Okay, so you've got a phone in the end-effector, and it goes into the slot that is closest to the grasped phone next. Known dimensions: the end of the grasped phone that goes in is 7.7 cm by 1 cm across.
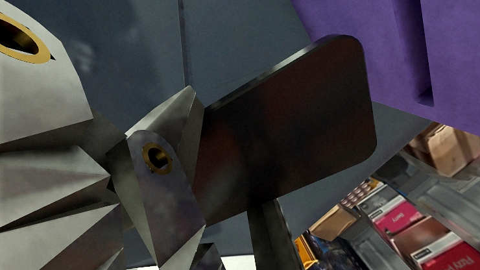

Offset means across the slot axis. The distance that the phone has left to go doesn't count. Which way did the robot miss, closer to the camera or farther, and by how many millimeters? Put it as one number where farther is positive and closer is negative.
-1 mm
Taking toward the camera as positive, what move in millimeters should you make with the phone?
-1 mm
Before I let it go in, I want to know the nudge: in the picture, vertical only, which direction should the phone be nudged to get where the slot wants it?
Up
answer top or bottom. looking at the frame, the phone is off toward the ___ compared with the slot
bottom
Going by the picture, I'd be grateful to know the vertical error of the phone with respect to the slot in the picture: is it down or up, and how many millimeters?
Down, 4 mm
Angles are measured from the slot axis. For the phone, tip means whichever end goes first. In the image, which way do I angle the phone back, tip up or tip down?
Tip up
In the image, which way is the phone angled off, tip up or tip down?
Tip down
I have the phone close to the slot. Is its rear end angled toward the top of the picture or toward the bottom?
Top
